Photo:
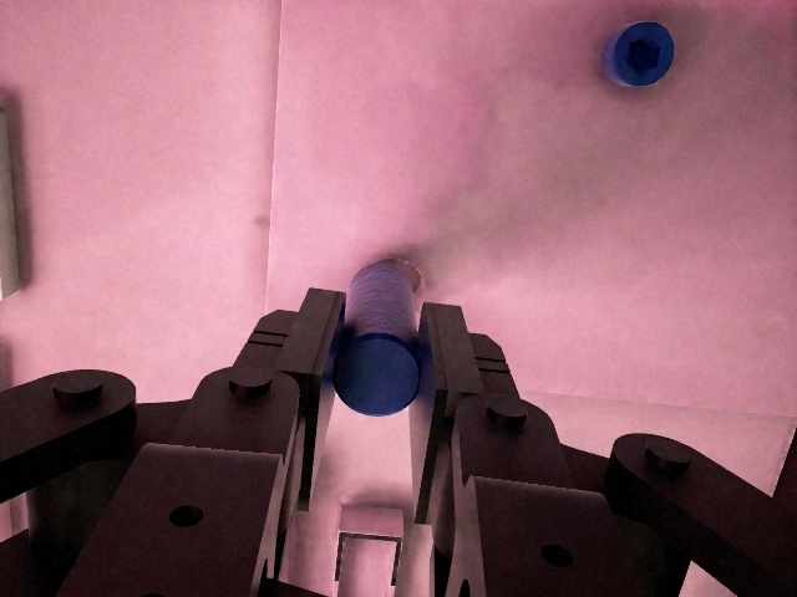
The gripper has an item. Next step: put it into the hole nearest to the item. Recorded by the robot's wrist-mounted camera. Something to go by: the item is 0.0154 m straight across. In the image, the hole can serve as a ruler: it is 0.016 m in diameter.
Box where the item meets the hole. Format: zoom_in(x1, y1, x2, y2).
zoom_in(280, 200, 480, 400)
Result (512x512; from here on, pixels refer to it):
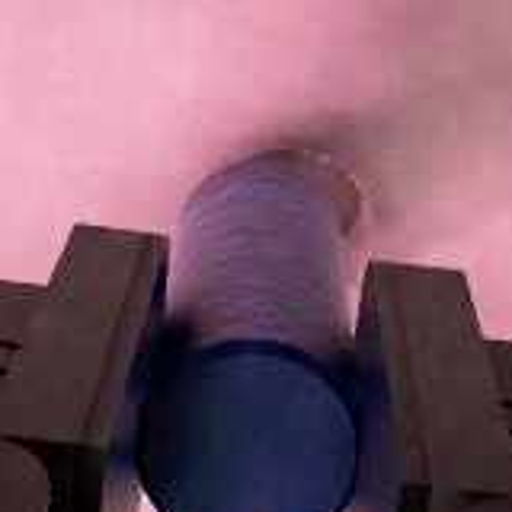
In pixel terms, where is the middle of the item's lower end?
(257, 239)
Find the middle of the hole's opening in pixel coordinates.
(286, 232)
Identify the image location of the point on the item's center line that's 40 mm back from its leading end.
(252, 401)
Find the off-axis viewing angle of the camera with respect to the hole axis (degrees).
18°
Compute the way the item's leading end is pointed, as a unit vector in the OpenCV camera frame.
[-0.02, -0.29, 0.96]
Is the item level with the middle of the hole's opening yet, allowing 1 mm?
no
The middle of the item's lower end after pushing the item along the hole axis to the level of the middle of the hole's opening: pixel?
(257, 227)
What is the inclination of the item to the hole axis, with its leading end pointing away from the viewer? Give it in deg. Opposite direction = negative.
2
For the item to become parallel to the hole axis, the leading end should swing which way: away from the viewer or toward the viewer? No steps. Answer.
toward
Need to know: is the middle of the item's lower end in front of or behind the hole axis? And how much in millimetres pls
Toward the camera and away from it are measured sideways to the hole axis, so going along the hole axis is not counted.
0 mm
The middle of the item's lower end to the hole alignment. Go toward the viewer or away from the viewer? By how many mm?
0 mm
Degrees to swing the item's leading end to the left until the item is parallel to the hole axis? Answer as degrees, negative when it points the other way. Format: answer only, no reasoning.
0
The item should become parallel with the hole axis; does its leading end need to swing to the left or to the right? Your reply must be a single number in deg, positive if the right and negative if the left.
0
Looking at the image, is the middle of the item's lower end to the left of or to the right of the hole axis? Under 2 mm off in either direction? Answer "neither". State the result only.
left
